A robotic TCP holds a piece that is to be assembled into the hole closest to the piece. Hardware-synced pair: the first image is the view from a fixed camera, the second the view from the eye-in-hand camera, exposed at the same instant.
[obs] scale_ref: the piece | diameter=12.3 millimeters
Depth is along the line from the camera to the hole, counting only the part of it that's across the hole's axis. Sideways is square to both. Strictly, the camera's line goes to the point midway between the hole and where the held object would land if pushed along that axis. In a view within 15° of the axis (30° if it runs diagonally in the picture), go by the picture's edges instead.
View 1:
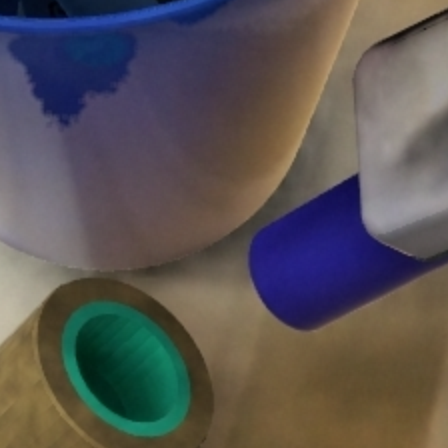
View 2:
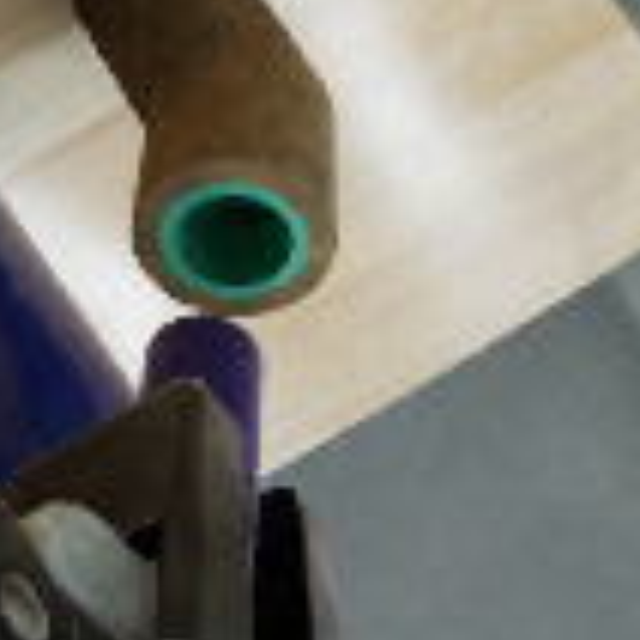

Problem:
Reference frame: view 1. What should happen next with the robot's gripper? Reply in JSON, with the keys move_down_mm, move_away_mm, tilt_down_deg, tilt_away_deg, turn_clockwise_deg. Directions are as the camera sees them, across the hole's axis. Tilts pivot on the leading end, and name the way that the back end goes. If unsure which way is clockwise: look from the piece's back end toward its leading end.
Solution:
{"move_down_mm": -4.5, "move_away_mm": -2.8, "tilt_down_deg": -10, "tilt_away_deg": -2, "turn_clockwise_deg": 0}

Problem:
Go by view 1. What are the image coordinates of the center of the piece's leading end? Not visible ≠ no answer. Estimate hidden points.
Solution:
x=287, y=280

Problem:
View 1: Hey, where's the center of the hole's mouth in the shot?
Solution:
x=127, y=367

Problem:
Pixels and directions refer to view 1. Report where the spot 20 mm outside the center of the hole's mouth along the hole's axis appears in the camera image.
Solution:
x=224, y=279

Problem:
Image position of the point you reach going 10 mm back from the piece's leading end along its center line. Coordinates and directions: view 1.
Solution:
x=355, y=243

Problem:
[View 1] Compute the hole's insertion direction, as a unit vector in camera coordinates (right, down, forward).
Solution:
[-0.48, 0.59, 0.65]

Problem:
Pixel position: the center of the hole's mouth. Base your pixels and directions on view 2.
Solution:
x=233, y=242

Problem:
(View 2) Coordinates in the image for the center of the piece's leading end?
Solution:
x=204, y=360

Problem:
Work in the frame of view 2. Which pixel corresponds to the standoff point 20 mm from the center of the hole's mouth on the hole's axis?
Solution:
x=224, y=365

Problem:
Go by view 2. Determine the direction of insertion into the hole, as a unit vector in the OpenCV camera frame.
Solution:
[0.11, -0.67, 0.73]

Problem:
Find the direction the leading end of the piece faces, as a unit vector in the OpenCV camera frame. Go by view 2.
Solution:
[0.11, -0.54, 0.83]

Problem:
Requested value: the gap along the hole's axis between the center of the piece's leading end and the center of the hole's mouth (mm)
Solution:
24

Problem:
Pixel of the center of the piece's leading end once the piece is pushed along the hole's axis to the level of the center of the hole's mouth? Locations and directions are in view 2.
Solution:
x=217, y=209

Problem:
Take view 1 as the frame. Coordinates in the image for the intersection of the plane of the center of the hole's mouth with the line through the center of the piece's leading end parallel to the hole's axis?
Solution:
x=165, y=386

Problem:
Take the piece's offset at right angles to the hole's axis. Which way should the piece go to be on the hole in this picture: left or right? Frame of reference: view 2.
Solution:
right
